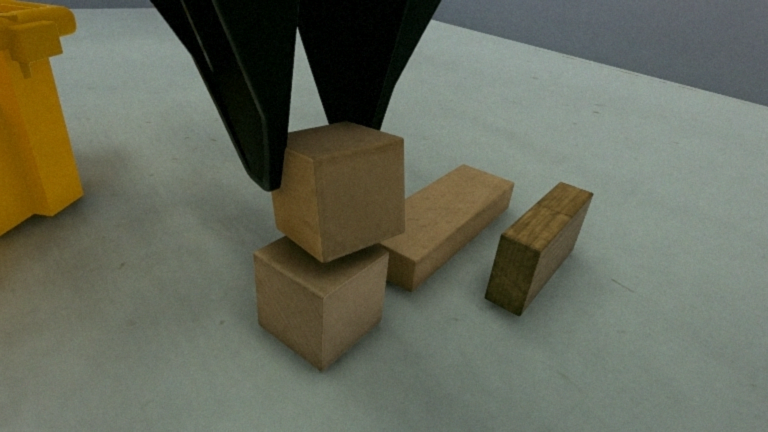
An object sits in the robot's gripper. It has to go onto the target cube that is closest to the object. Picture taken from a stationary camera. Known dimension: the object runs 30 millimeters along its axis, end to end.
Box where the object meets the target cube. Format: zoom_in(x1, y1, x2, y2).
zoom_in(190, 30, 520, 360)
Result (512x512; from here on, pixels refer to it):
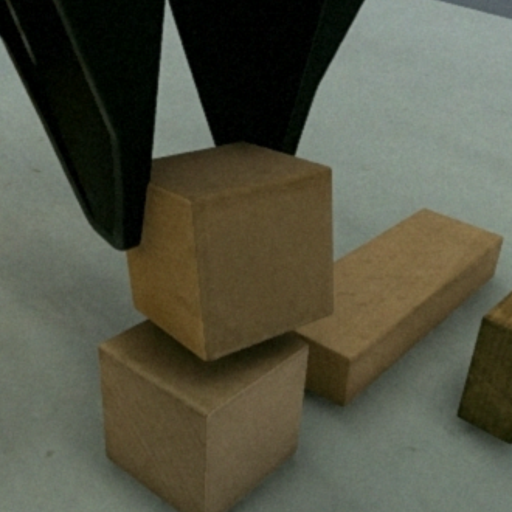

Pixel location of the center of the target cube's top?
(205, 343)

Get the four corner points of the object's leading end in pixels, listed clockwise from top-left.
(132, 308), (252, 271), (336, 315), (206, 365)

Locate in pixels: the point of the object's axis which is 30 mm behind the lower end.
(220, 166)

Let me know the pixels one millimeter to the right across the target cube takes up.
5.1

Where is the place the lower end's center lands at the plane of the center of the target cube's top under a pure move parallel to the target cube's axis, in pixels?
(231, 327)

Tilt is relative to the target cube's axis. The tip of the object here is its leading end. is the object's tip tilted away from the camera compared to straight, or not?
no

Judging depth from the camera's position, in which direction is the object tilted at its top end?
Away from the camera's position

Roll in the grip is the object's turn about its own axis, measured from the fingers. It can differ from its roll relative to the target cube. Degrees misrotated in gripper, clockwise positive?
+8°

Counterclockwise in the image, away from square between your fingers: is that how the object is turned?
No

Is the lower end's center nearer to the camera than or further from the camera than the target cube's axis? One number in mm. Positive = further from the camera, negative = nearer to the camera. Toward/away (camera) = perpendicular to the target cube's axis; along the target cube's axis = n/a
+6

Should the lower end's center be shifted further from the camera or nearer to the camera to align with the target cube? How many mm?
Nearer, 6 mm

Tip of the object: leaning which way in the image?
Right

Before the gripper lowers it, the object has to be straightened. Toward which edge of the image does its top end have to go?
Right

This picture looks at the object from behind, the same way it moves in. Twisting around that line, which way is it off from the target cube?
Clockwise.

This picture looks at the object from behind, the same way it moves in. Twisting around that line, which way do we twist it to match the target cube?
Counterclockwise.
